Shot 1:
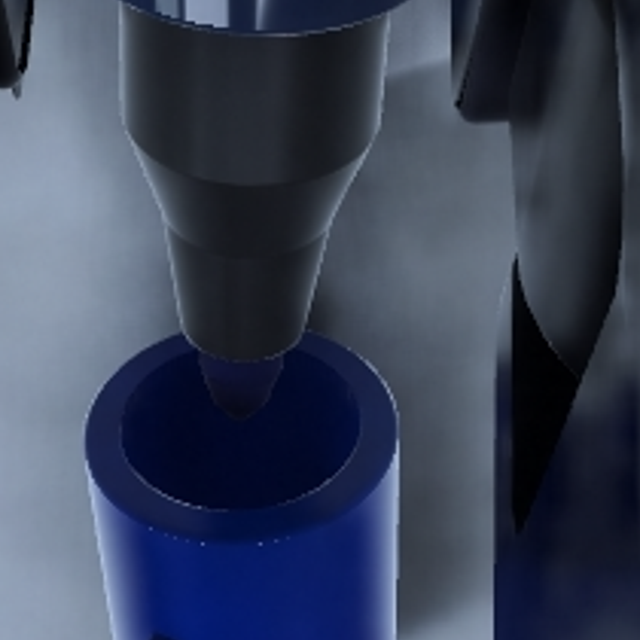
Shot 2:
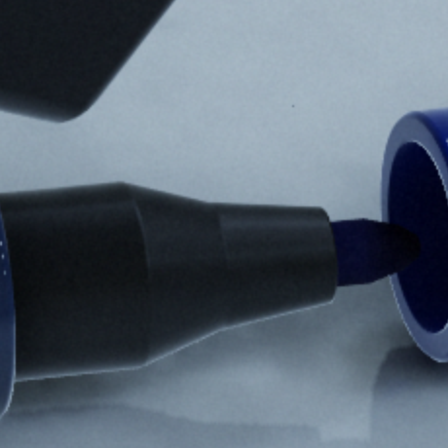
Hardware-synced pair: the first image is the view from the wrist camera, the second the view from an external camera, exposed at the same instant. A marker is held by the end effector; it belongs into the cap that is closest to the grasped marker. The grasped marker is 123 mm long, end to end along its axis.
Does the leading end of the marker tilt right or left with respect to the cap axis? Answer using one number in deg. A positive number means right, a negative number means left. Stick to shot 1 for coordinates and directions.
-5
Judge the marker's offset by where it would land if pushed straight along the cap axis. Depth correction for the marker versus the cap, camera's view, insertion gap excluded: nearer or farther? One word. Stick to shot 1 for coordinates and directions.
nearer
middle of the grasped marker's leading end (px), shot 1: x=239, y=413
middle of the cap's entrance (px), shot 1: x=240, y=422
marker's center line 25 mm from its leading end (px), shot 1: x=253, y=40
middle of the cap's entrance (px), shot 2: x=422, y=237
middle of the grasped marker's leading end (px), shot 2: x=421, y=245
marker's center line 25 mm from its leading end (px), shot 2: x=72, y=280
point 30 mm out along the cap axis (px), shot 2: x=10, y=293
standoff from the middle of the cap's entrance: 0 mm
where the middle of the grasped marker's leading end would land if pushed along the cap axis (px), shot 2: x=422, y=245
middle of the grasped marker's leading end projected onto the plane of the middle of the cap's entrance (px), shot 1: x=239, y=414
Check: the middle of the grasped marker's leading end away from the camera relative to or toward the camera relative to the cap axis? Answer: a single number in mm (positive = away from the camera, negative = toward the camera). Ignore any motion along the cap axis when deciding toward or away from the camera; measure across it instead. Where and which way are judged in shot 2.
0
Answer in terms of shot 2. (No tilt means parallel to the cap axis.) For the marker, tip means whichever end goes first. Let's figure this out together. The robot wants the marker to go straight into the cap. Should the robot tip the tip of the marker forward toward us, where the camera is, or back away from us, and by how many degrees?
Back away from us, 4 degrees.
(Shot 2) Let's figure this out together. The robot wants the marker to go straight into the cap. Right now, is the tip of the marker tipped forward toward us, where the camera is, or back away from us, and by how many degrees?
Forward toward us, 4 degrees.
